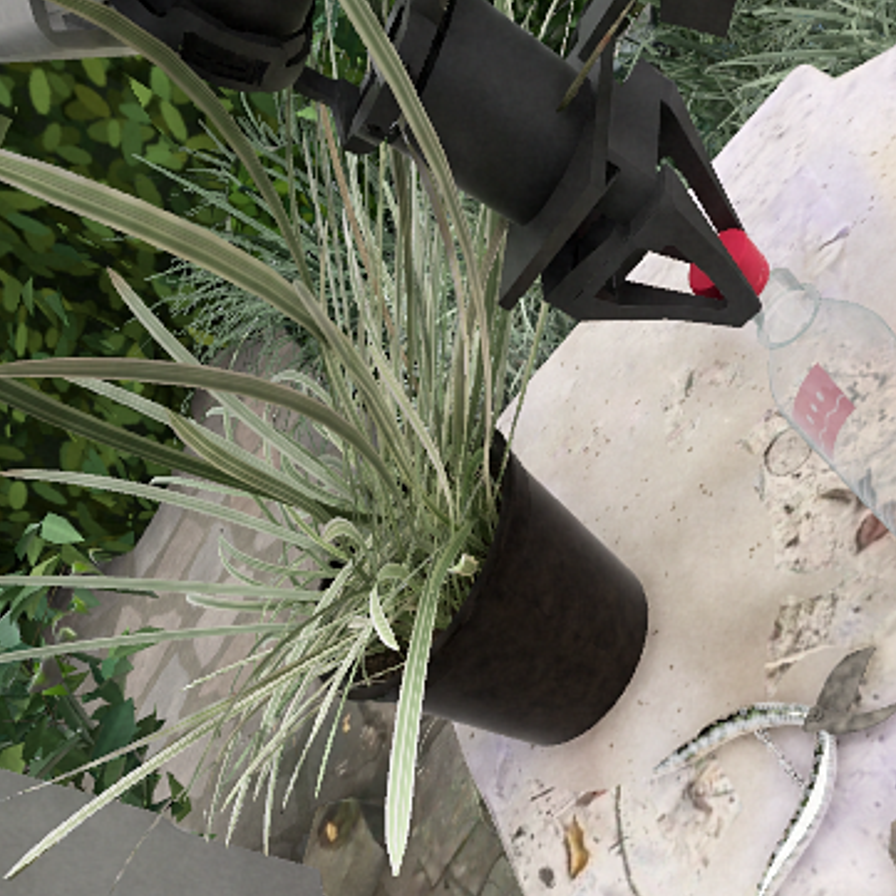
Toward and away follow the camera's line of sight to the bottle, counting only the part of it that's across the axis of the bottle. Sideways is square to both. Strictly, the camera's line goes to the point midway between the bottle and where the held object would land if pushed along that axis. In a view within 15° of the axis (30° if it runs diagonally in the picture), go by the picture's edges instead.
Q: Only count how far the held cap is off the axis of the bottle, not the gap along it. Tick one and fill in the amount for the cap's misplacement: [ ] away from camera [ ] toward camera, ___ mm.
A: Away from camera, 5 mm
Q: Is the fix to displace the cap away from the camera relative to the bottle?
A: No
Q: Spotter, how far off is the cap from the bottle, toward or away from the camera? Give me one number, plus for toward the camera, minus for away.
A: -5 mm
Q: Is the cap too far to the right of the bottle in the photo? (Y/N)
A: N
